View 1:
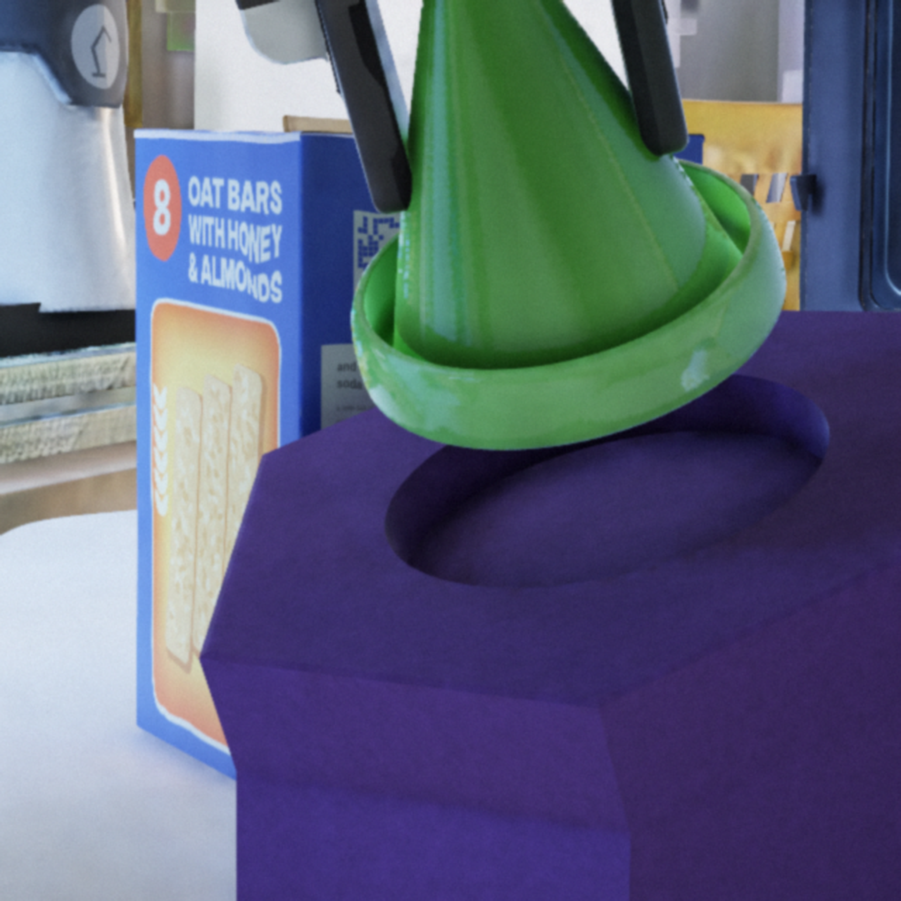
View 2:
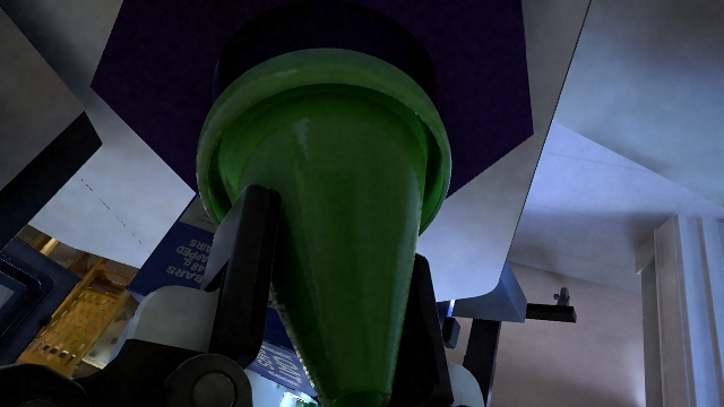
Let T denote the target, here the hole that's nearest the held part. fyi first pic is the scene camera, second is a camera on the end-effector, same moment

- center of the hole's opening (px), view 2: [328, 113]
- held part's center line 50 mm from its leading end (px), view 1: [500, 53]
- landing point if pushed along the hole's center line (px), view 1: [610, 474]
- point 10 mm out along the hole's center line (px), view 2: [328, 131]

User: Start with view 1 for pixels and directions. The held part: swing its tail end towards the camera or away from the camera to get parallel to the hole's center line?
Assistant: away

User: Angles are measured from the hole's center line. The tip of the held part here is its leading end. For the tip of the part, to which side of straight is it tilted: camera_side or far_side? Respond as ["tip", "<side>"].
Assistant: ["tip", "far_side"]
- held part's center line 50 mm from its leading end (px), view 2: [345, 305]
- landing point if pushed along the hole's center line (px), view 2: [327, 109]

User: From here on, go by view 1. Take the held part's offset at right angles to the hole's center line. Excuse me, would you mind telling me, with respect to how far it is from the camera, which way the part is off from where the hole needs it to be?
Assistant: Too near the camera

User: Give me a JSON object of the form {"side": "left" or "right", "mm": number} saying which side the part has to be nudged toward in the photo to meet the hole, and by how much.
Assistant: {"side": "left", "mm": 0.9}
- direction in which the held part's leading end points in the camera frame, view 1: [0.25, 0.80, 0.54]
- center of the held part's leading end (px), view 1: [573, 326]
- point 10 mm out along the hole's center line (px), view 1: [590, 419]
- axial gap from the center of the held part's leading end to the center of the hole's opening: 27.3 mm
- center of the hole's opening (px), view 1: [604, 473]
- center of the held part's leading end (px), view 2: [326, 165]

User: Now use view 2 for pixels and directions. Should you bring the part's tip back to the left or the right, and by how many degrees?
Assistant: The right, 5°

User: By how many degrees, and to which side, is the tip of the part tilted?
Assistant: 5° to the left
